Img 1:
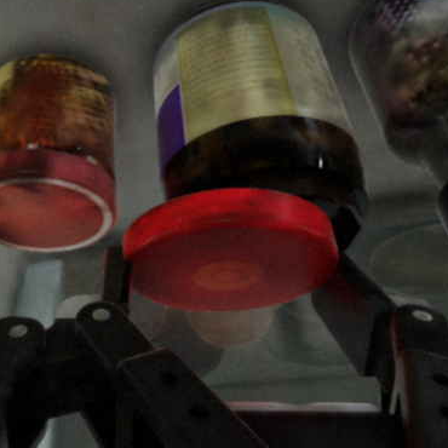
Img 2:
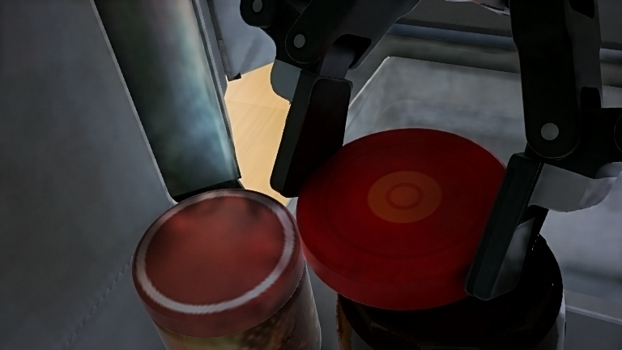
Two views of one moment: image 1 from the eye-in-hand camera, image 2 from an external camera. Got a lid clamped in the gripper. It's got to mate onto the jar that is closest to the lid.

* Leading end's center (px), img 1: (223,243)
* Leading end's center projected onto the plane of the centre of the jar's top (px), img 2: (407,228)
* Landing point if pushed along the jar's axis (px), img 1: (222,236)
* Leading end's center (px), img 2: (406,222)
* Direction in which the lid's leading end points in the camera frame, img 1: [0.02, -0.80, 0.60]

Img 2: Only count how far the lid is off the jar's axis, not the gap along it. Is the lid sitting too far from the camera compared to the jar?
Yes

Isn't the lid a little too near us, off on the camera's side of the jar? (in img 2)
No
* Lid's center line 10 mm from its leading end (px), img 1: (227,273)
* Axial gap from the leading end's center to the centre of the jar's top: 2.6 mm
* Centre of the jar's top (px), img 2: (446,260)

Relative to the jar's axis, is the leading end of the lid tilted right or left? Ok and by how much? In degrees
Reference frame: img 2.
1° right

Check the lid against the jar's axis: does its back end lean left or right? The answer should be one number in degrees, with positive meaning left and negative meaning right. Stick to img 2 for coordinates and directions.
1
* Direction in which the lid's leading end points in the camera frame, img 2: [0.16, 0.73, 0.67]
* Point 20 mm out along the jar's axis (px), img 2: (446,212)
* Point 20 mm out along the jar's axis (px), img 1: (283,301)
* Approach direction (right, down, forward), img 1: [0.00, -0.79, 0.61]
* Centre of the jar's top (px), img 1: (270,242)
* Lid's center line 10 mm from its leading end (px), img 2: (404,198)

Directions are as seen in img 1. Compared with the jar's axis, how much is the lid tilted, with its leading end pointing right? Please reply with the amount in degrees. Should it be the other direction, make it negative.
1

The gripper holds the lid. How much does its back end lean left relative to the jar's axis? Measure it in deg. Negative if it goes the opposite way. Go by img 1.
1
